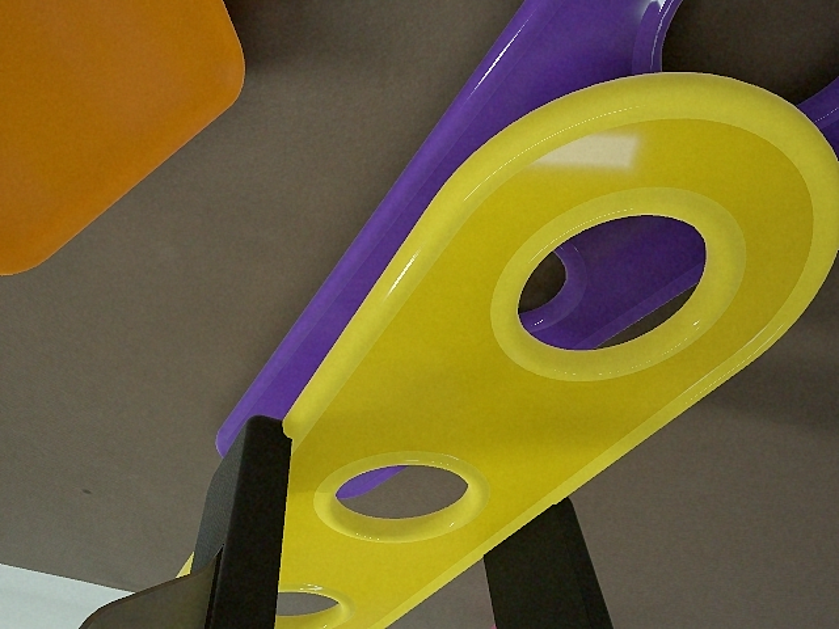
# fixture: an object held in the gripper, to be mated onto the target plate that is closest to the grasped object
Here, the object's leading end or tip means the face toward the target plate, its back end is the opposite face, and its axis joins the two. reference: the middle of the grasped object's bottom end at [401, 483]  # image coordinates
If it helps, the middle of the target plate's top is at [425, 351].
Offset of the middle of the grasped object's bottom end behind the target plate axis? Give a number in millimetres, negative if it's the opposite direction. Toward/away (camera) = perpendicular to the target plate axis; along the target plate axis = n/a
-0.6
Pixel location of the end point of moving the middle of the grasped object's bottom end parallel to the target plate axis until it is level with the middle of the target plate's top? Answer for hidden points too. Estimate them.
[424, 349]
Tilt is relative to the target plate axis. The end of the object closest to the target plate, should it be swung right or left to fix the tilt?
It should be swung right.
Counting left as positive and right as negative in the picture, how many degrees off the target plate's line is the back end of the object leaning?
-12°
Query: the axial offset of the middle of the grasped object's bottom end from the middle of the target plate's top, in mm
30.1
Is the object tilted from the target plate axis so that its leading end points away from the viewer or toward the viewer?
Away
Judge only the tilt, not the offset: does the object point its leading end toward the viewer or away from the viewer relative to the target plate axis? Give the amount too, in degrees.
8° away
